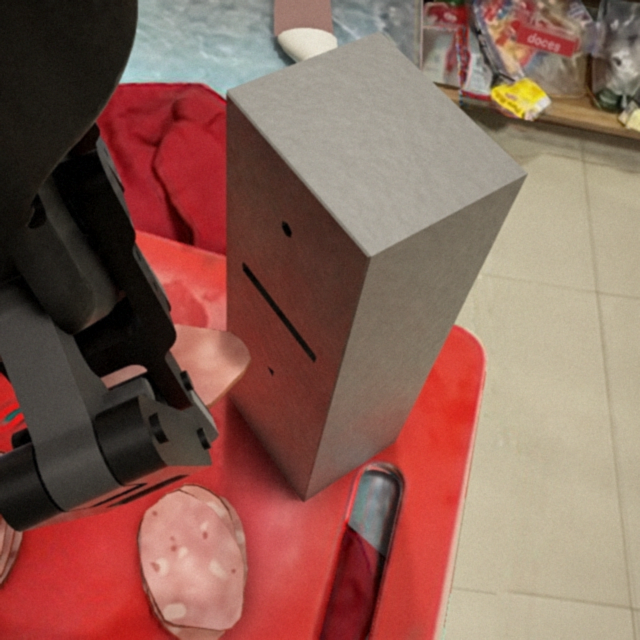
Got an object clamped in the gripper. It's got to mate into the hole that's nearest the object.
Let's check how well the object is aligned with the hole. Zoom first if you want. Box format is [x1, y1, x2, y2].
[170, 200, 410, 440]
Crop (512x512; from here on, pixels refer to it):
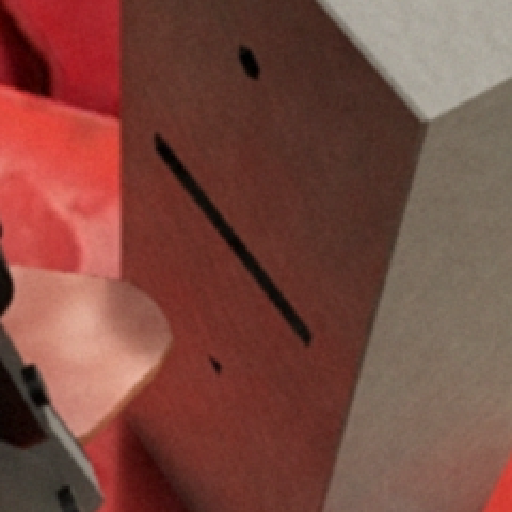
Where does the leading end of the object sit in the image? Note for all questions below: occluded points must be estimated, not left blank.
x=161, y=311
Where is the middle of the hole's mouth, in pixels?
x=230, y=236
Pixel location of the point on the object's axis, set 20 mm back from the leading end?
x=34, y=352
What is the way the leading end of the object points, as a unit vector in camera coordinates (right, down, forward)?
[0.88, -0.28, 0.39]
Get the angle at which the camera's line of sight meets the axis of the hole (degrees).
70°
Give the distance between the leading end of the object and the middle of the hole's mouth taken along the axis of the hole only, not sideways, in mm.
15.1 mm
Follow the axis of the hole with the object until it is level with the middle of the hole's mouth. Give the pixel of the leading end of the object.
x=245, y=266
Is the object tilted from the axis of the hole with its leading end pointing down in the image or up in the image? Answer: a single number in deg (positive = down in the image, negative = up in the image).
+10
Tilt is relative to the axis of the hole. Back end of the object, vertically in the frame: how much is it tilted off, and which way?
10°, up
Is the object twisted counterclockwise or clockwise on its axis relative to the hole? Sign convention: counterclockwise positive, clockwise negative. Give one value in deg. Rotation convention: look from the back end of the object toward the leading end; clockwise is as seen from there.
+19
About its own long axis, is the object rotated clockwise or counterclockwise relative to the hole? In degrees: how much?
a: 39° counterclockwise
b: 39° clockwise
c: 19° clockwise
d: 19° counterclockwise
d
